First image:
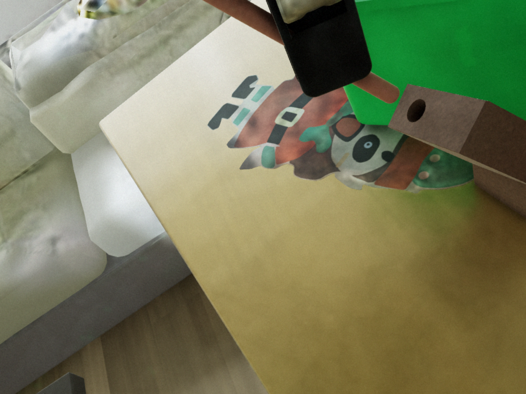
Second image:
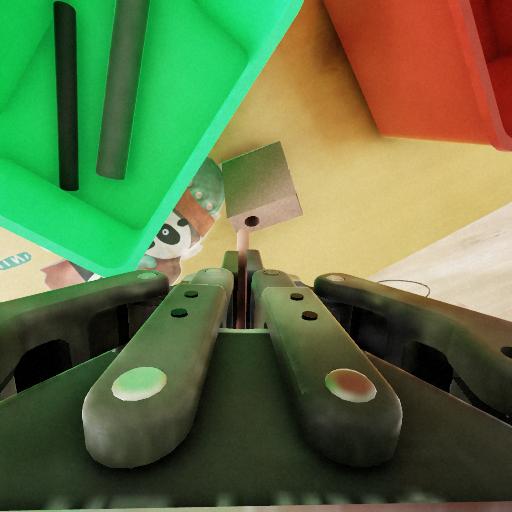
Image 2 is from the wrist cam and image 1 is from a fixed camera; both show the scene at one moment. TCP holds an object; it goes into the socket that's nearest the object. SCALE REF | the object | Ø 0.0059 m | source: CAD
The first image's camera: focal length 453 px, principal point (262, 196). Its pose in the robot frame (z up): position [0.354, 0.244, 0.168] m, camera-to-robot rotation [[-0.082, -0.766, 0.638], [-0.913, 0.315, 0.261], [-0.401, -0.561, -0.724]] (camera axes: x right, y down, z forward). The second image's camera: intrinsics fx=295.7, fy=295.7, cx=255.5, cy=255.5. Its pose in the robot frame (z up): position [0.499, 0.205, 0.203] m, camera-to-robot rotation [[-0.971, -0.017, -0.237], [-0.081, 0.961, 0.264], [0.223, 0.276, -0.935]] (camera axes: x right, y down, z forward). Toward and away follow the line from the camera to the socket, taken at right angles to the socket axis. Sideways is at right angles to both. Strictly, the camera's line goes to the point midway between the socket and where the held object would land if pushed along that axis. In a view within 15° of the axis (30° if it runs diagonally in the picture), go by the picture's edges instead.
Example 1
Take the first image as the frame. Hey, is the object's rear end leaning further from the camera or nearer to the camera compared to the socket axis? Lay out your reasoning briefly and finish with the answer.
Leading end at (395, 97)
50 mm back along its center line: (263, 22)
If it were straight, that would be at (264, 34)
The difference has a component of 6.3 px further from the camera
At about 1.09 px/mm, that's 6.3 / 1.09 = 5.8 mm
Its rear end leans asin(5.8 / 50) = 7° that way, so its leading end points nearer to the camera
So: further
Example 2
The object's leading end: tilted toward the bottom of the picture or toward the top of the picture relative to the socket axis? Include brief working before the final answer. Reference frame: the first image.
Leading end at (395, 97)
50 mm back along its center line: (263, 22)
If it were straight, that would be at (264, 34)
The difference has a component of 11.4 px toward the top of the picture
At about 3.69 px/mm, that's 11.4 / 3.69 = 3.1 mm
Its rear end leans asin(3.1 / 50) = 4° that way, so its leading end points toward the bottom of the picture
So: down
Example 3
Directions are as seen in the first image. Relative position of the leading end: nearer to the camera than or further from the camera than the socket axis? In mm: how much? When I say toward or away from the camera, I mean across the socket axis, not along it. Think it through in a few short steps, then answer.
The first image: leading end at (395, 97), socket at (416, 110)
The second image: leading end at (243, 231), socket at (252, 221)
Let g be the gap along the axis, d the offset away from the first image's camera, and s the offset downward in the first image
s ≈ -1.1 mm
In the first image it looks 7.8 mm out along the axis: 0.78 g + 0.62 d = 7.8
In the second image it looks -5.1 mm across the axis (right is positive): -0.99 d + 0.14 s = -5.1
Solving: g = 6.0 mm, d = 5.0 mm
So: further, 5.0 mm
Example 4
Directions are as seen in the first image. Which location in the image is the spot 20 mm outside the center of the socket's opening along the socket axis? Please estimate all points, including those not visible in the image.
(368, 88)
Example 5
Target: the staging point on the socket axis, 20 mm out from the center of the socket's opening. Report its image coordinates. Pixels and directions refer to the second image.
(257, 252)
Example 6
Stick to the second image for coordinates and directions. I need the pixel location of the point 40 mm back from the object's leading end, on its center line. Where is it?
(241, 302)
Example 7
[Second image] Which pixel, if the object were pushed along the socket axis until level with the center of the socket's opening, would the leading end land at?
(242, 222)
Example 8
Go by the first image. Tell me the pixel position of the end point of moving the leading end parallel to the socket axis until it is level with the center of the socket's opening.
(409, 103)
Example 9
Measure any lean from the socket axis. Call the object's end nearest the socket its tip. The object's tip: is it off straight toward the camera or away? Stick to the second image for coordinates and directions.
Away, by 2°.
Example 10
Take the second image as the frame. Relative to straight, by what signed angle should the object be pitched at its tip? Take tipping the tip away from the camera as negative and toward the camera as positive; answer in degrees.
+2°
